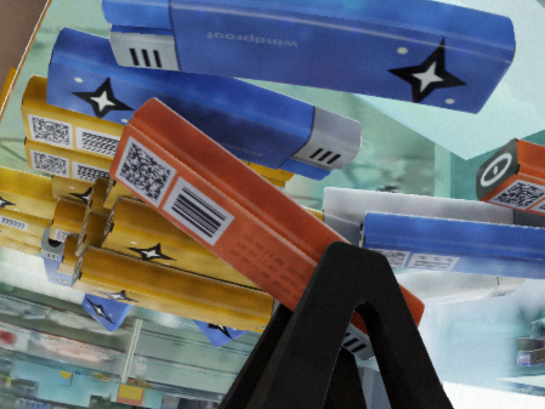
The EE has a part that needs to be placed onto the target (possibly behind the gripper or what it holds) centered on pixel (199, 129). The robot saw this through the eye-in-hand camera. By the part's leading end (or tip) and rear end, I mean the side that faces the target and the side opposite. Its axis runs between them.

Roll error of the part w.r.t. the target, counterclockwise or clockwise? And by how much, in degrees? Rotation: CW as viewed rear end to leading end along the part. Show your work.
Across its leading end, its midline runs from (143, 123) to (402, 316)
Matched to the target, that would run from (145, 119) to (398, 317)
So it's rolled about 2° counterclockwise
So: 2° counterclockwise
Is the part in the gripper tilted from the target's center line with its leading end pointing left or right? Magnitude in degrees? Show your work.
Leading end at (276, 221)
10 mm back along its center line: (258, 249)
If it were straight, that would be at (270, 260)
The difference has a component of 15.0 px left
At about 4.19 px/mm, that's 15.0 / 4.19 = 3.6 mm
Its rear end leans asin(3.6 / 10) = 21° that way, so its leading end points right
So: 21° right
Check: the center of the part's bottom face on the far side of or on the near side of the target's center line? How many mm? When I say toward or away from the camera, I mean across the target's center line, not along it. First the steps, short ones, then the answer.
Leading end at (276, 221), target at (199, 129)
Gap along the axis ≈ 21.0 mm
Pushed straight on, it lands at (286, 146)
Its miss has a component of 2.1 px to the far side
Scale that way ≈ 1.82 px/mm
Offset = 2.1 / 1.82 = 1.2 mm
So: 1.2 mm to the far side
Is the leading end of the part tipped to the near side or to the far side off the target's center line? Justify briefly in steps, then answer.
If it were straight, the part would be seen about 70° from end-on
It's seen about 51° from end-on
Its rear end leans 70 - 51 = 19° to the near side, so its leading end points to the far side
So: Far side
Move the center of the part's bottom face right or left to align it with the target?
Left
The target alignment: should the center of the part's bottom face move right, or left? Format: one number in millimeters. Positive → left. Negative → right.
23.2
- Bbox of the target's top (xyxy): [44, 60, 361, 187]
